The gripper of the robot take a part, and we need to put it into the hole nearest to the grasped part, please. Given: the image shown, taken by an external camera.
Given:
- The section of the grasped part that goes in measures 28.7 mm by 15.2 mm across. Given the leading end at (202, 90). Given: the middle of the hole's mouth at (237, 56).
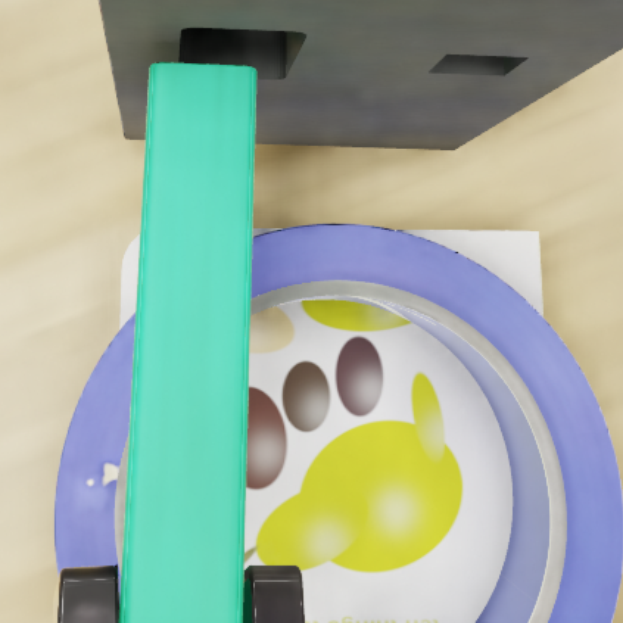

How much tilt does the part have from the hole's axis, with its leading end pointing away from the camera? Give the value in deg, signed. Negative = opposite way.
+3
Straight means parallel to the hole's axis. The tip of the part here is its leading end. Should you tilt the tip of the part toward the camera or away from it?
toward
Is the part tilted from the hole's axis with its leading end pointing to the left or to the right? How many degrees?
right, 1°
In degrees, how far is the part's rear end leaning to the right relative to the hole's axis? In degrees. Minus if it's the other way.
-1
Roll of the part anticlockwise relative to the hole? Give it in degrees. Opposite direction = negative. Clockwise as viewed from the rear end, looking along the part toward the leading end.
+2
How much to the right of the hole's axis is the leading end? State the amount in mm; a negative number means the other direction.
-5.2
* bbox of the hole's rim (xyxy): [177, 26, 309, 80]
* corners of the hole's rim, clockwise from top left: (181, 26), (309, 32), (284, 80), (177, 76)
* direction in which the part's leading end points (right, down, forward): [0.03, -0.96, 0.29]
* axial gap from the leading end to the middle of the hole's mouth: 5.5 mm
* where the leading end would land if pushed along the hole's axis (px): (203, 54)
